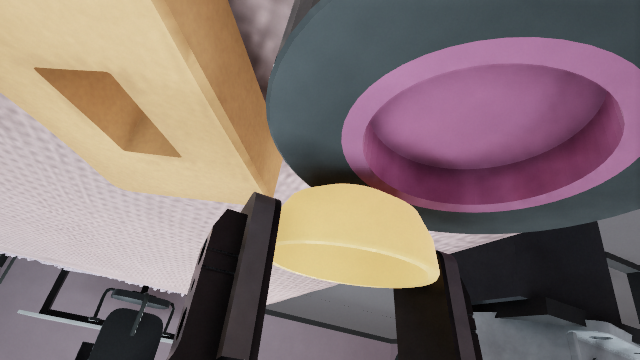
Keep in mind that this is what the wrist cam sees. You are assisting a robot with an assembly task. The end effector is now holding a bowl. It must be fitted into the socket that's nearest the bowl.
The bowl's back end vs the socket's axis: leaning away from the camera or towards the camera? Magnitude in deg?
3.2 deg away
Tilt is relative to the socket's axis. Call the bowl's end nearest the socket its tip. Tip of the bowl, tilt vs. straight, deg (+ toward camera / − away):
3.2°
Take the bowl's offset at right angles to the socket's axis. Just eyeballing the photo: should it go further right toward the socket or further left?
It should go further right.
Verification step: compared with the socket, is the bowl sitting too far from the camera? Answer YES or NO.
YES
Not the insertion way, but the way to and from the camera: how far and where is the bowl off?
25 mm too far from the camera
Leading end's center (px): (353, 202)
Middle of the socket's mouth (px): (476, 153)
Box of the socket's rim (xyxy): [363, 63, 623, 204]
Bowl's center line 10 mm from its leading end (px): (349, 234)
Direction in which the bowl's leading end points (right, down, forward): [0.16, -0.89, 0.43]
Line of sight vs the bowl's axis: 67.2 deg
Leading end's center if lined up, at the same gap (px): (476, 161)
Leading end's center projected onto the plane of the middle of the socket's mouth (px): (354, 196)
